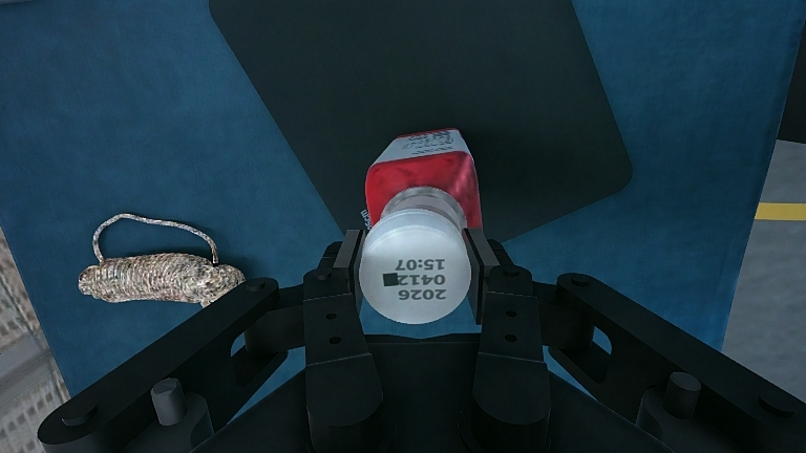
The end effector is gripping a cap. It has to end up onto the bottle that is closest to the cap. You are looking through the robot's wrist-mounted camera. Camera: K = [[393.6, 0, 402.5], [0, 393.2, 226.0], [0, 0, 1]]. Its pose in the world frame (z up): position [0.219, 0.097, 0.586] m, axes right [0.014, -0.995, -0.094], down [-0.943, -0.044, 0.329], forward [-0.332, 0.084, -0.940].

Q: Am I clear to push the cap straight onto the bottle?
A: No. Swing the cap's back end 6° left and 3° toward the camera, pivoting on its leading end. Move the cap 2.1 mm right and 1.1 mm toward the camera. Then slide it straight on.
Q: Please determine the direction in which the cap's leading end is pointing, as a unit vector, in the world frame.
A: [0.05, 0.09, -0.99]
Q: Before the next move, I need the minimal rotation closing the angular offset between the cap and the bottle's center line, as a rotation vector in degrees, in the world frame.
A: [-5, 3, 0]
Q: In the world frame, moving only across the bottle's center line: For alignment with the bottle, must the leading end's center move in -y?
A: yes
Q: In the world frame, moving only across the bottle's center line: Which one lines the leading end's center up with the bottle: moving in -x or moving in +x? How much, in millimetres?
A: +x, 0.9 mm
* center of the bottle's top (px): [421, 243]
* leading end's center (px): [414, 256]
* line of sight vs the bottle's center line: 22°
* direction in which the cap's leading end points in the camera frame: [0.00, -0.38, 0.92]
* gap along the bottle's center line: 12.2 mm
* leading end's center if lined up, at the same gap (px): [419, 255]
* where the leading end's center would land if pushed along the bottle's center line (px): [415, 245]
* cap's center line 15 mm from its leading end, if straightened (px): [411, 274]
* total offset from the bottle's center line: 2.3 mm
